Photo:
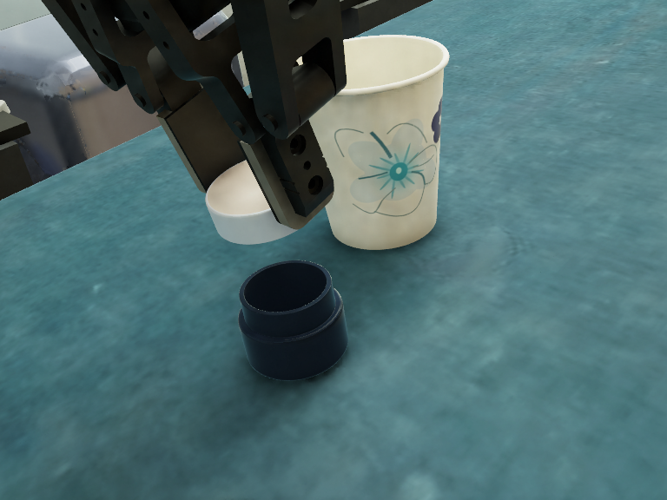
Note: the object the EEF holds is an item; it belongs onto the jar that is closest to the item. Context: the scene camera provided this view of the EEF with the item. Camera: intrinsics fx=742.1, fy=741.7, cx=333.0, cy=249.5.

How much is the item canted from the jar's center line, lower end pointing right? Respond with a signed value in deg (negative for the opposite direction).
7
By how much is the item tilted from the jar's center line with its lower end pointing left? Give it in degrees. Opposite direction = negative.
-7
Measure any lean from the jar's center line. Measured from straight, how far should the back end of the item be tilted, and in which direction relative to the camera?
4°, away from the camera
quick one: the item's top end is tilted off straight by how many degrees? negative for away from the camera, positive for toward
+4°
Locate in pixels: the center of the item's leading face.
(269, 210)
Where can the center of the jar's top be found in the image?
(285, 286)
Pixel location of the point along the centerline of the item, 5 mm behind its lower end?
(265, 198)
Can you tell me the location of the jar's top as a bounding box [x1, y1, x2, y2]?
[239, 260, 330, 314]
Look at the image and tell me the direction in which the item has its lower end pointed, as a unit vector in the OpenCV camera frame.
[0.24, 0.78, 0.58]
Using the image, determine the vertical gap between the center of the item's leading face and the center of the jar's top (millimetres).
33.5 mm
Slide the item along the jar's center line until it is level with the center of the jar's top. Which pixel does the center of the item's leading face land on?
(285, 285)
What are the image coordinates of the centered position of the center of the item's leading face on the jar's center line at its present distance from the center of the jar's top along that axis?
(269, 210)
